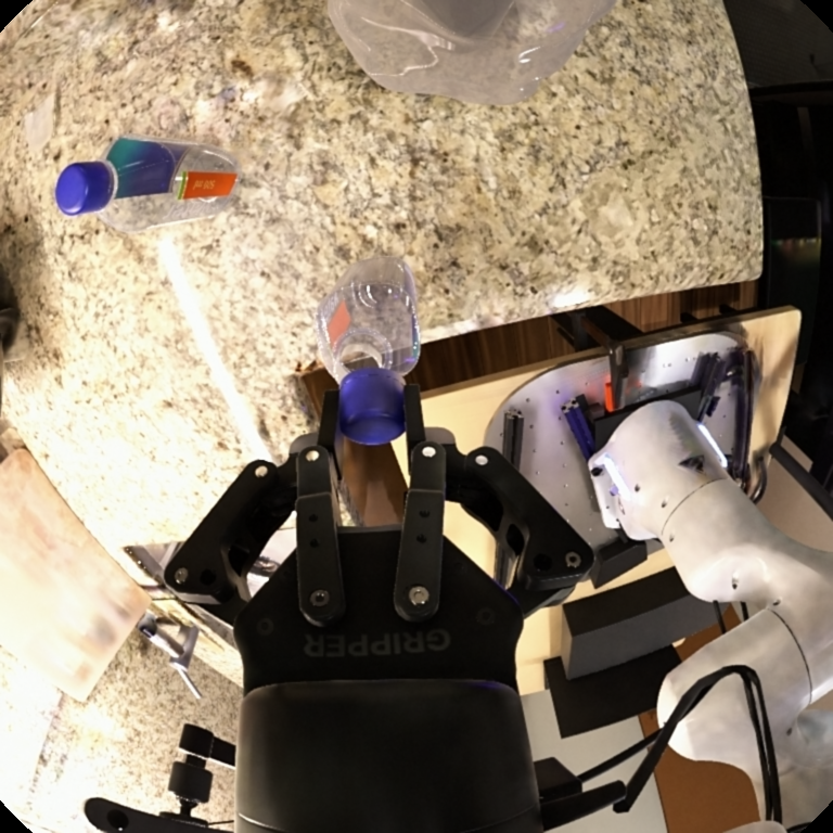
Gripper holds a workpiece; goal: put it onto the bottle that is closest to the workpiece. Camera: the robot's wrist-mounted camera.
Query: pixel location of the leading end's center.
(372, 386)

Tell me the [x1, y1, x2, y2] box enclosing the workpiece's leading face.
[339, 366, 405, 404]

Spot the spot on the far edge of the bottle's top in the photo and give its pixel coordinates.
(354, 393)

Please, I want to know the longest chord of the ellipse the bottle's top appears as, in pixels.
51 px

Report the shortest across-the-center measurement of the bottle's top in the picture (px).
45 px

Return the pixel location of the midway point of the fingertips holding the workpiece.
(373, 403)

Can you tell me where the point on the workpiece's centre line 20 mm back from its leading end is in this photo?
(373, 425)

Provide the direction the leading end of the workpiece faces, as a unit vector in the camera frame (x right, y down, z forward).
[-0.08, -0.87, 0.49]

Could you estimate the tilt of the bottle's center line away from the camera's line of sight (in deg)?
26.1°

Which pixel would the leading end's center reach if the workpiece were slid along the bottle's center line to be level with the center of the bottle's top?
(374, 372)

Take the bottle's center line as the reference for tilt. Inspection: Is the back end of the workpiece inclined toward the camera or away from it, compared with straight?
The back end is inclined 27.1° away from the camera.

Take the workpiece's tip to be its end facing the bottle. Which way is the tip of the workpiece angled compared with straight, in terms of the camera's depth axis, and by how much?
Toward the camera, 27.1°
